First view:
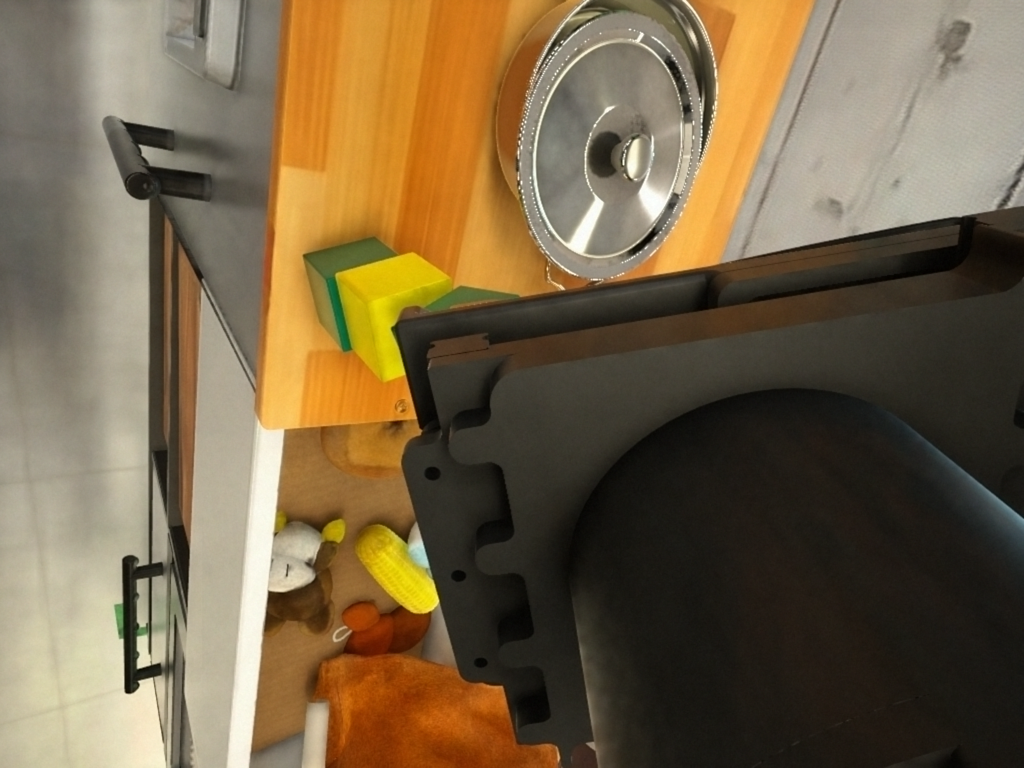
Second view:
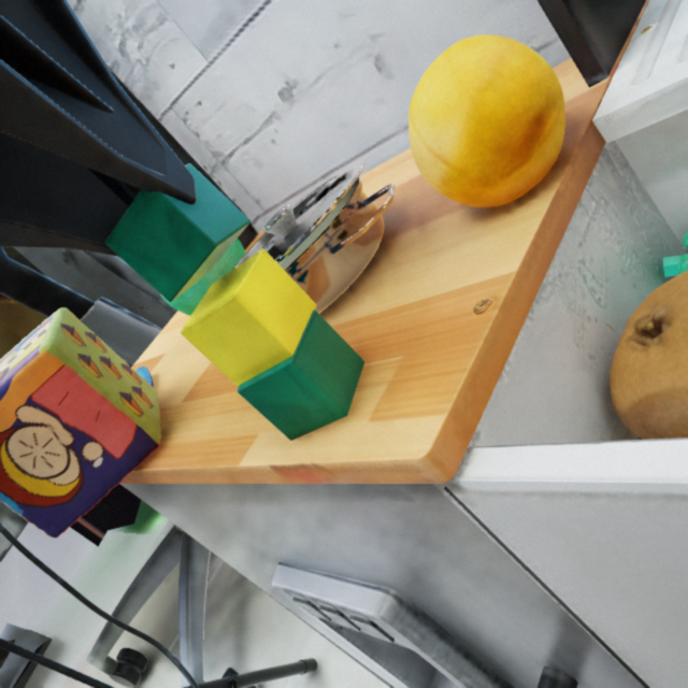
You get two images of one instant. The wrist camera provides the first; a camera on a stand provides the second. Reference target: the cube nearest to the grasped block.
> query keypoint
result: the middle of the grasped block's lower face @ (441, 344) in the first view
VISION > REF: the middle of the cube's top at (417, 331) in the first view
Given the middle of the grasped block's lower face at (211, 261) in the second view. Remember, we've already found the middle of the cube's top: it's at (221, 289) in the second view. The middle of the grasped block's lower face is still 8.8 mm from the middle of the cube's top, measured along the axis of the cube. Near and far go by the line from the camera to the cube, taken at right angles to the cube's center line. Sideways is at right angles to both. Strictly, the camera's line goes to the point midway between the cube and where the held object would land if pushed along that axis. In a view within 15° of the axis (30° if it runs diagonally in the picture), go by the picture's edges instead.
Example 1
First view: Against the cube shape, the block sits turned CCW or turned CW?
CCW
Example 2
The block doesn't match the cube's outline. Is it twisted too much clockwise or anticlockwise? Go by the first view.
anticlockwise
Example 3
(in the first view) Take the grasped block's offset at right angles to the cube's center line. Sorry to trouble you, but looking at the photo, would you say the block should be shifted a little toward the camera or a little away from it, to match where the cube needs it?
toward
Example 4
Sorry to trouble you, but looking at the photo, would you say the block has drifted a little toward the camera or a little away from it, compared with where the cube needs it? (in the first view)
away
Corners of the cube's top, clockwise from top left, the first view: (365, 303), (452, 277), (461, 355), (382, 384)
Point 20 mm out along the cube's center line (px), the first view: (444, 356)
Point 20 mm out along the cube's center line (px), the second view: (178, 247)
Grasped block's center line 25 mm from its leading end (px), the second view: (156, 210)
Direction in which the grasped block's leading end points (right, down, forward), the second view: [0.72, 0.68, 0.12]
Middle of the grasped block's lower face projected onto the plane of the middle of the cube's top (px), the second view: (230, 279)
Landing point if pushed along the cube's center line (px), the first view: (429, 334)
